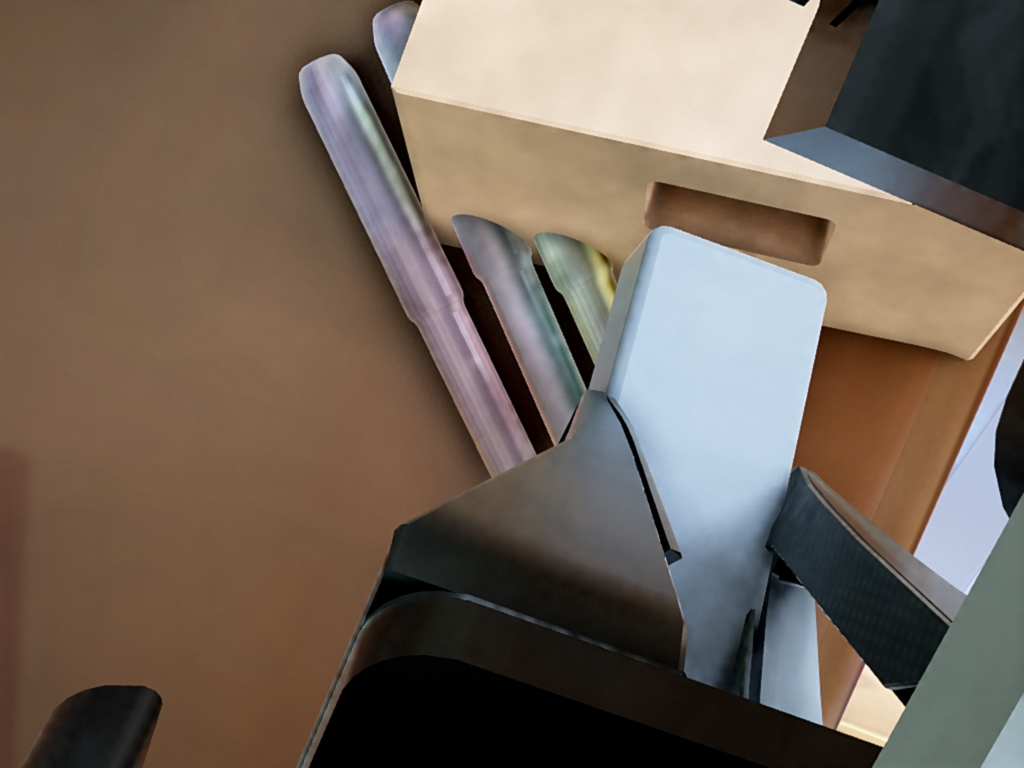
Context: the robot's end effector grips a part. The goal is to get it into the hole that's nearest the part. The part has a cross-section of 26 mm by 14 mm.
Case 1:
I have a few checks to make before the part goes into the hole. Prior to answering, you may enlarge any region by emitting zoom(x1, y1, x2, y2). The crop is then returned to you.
zoom(340, 0, 940, 600)
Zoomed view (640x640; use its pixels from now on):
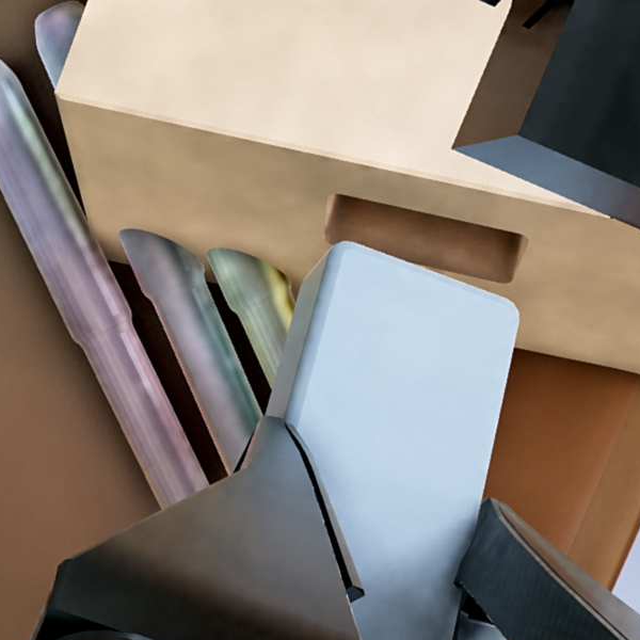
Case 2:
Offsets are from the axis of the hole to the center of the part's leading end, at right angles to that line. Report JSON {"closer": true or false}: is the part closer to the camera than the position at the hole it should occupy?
{"closer": true}
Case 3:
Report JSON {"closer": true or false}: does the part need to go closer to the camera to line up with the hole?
{"closer": false}
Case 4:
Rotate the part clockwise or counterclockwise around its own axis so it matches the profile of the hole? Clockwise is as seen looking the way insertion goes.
counterclockwise
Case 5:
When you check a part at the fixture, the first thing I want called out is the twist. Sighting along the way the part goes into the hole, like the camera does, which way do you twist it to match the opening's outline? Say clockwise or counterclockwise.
counterclockwise
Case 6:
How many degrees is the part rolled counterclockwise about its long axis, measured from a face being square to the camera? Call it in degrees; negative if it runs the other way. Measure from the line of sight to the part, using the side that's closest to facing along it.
-16.5
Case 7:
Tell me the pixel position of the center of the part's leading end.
(411, 286)
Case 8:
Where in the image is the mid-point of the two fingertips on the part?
(363, 503)
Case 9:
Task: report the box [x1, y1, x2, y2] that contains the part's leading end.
[303, 231, 525, 336]
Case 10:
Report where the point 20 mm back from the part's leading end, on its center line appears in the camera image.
(377, 427)
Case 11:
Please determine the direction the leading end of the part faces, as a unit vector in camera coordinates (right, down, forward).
[0.27, -0.91, 0.32]
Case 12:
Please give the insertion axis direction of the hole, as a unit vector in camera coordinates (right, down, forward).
[0.27, -0.91, 0.32]
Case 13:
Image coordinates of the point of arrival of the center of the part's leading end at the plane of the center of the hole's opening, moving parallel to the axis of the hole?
(426, 223)
